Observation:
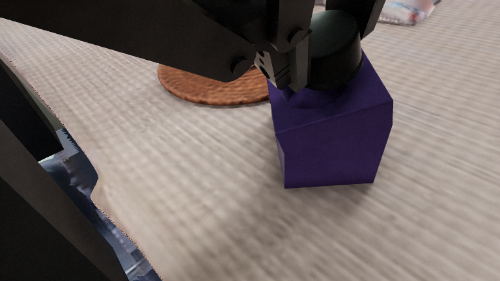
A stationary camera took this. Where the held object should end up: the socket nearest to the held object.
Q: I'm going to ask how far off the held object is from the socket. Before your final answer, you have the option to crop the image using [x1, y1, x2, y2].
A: [230, 0, 410, 180]
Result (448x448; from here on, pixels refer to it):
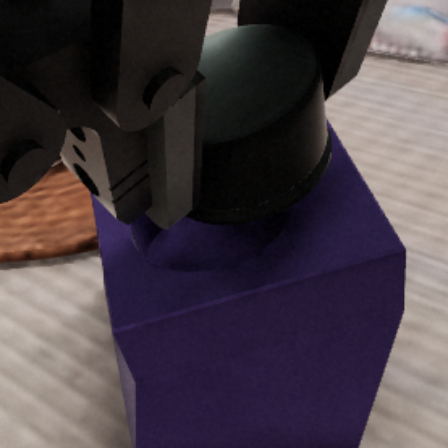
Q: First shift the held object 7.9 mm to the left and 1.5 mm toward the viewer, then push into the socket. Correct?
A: Not yet. Tilt the held object's back end 2 degrees to the right and 5 degrees away from the viewer, pivoting on its leading end. Then make that move, and guide it straight in.
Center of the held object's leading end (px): (243, 161)
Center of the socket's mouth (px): (208, 212)
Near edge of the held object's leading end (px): (257, 220)
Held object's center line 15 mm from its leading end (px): (227, 94)
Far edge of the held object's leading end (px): (230, 109)
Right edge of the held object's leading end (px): (329, 135)
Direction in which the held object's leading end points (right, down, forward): [0.38, 0.52, 0.76]
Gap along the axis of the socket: 8.4 mm
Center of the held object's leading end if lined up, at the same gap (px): (200, 178)
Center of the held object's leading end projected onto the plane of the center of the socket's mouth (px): (249, 196)
